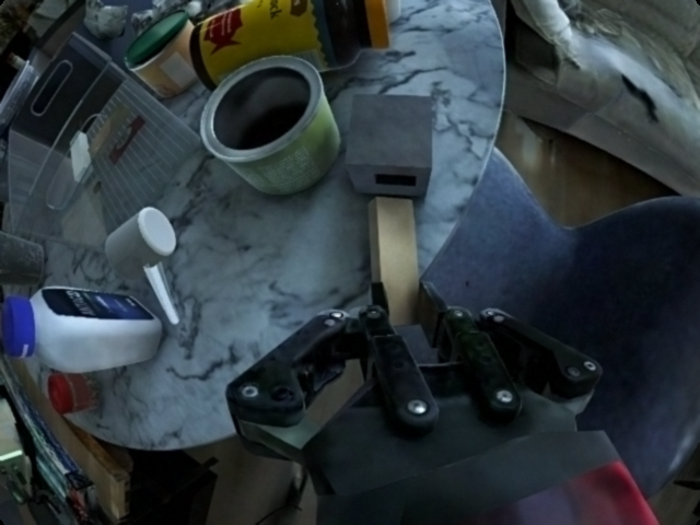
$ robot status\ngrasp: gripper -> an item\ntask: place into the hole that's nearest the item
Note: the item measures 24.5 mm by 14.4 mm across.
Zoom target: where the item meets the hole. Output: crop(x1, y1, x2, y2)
crop(260, 100, 510, 350)
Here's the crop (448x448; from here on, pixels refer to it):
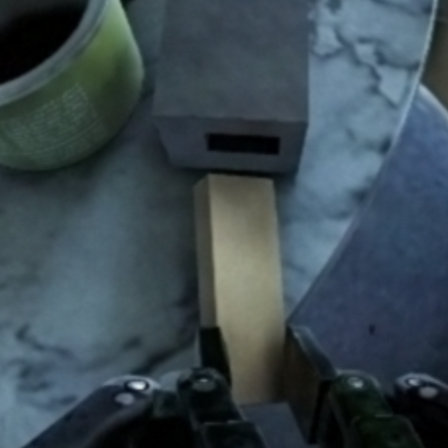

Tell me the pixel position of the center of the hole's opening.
[242, 144]

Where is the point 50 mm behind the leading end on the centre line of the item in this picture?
[242, 327]

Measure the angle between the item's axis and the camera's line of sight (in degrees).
71°

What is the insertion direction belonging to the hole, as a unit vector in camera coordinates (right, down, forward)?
[0.10, -0.99, 0.12]

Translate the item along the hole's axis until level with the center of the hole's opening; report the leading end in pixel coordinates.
[235, 146]

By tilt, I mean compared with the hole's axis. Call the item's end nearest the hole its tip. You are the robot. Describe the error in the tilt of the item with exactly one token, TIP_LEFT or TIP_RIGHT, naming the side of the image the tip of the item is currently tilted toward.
TIP_LEFT

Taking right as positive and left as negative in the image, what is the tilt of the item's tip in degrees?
-8°

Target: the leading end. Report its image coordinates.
[232, 182]

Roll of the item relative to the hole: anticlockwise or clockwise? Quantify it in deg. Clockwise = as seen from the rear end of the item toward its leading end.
clockwise, 26°

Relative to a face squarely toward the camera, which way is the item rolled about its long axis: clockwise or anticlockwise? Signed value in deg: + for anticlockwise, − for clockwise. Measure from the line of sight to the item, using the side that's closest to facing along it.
-25

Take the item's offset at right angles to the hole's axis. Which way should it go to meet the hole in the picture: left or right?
Right

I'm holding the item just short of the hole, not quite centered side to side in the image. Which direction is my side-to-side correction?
Rightward.

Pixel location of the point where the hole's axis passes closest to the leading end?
[240, 180]

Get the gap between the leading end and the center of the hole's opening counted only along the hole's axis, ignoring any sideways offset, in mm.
13.6 mm

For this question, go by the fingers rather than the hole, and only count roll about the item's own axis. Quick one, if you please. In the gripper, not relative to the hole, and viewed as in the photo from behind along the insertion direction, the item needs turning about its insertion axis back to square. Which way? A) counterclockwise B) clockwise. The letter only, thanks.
A

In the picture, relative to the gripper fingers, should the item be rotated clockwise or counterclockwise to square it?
It should be rotated counterclockwise.
